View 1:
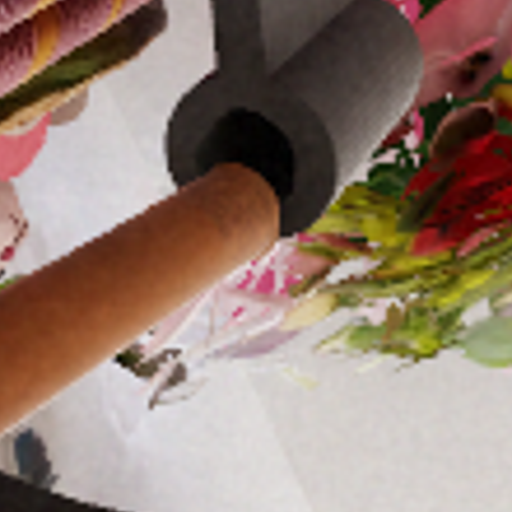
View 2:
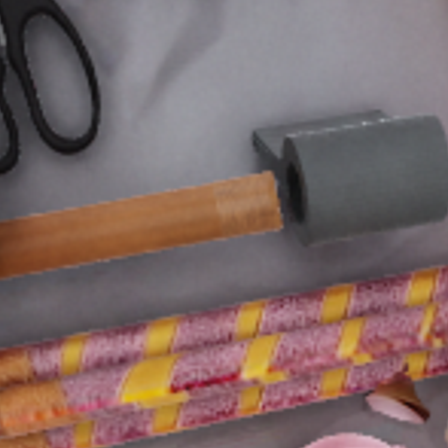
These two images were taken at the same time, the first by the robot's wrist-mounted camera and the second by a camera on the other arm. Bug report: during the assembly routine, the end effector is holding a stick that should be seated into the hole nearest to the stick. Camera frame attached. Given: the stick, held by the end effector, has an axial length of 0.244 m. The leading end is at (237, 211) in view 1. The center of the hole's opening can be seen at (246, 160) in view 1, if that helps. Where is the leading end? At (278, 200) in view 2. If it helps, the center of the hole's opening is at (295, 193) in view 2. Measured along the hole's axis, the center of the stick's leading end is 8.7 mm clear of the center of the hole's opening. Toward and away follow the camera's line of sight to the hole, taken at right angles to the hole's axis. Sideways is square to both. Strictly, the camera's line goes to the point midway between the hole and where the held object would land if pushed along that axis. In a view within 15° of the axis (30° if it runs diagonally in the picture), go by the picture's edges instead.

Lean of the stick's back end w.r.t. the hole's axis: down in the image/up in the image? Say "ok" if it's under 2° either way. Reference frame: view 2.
ok
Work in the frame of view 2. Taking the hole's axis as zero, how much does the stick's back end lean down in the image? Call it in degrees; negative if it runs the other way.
0
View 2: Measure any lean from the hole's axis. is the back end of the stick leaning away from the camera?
yes
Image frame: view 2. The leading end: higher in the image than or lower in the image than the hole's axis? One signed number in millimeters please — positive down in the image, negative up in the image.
1.2
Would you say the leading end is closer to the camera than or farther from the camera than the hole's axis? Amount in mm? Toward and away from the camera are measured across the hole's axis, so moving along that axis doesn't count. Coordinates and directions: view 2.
6.7 mm closer
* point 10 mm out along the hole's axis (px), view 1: (225, 181)
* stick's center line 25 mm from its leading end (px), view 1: (171, 253)
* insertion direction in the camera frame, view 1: [0.56, -0.46, 0.69]
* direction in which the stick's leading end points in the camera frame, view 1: [0.62, -0.32, 0.71]
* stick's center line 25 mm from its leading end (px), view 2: (211, 212)
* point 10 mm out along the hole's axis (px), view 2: (270, 197)
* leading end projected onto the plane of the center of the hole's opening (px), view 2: (300, 196)
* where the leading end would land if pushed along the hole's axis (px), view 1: (254, 192)
